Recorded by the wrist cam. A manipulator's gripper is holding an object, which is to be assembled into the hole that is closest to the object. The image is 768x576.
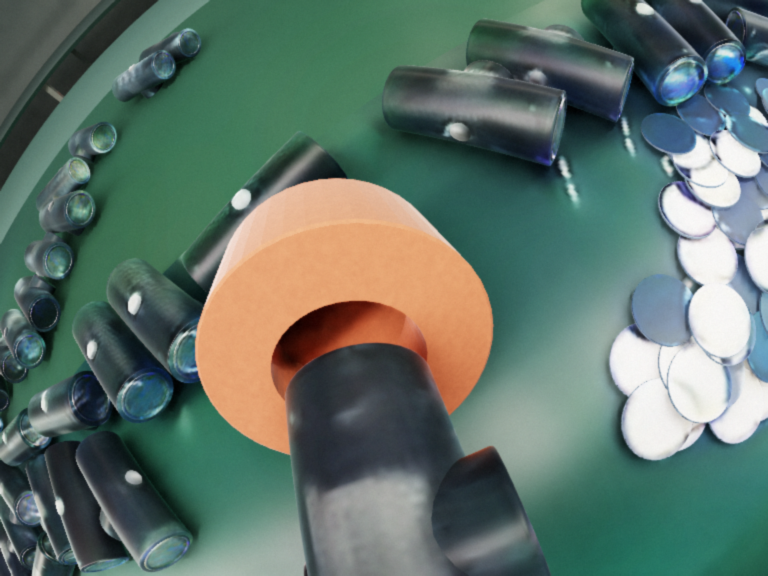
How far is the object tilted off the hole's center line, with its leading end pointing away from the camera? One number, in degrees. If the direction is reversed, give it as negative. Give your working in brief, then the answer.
If it were straight, the object would be seen about 45° from end-on
It's seen about 55° from end-on
Its tail end leans 55 - 45 = 10° away from the camera, so its leading end points towards the camera
Answer: -10

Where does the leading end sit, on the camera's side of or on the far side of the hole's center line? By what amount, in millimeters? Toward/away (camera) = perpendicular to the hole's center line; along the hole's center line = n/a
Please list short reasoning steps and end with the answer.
Leading end at [358, 389], hole at [350, 369]
Gap along the axis ≈ 7.7 mm
Pushed straight in, it lands at [354, 374]
Its miss has a component of 5.6 px away from the camera
Scale that way ≈ 2.22 px/mm
Offset = 5.6 / 2.22 = 2.5 mm
Answer: Far side, 2.5 mm

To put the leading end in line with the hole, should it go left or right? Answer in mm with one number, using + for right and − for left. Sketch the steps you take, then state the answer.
Leading end at [358, 389], hole at [350, 369]
Gap along the axis ≈ 7.7 mm
Pushed straight in, it lands at [354, 374]
Its miss has a component of 2.8 px right
Scale that way ≈ 2.99 px/mm
Offset = 2.8 / 2.99 = 0.9 mm
Answer: -0.9
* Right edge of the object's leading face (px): [429, 372]
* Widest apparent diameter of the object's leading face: 146 px
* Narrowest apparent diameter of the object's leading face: 84 px
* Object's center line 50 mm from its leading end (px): [398, 541]
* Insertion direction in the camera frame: [-0.21, -0.48, 0.85]
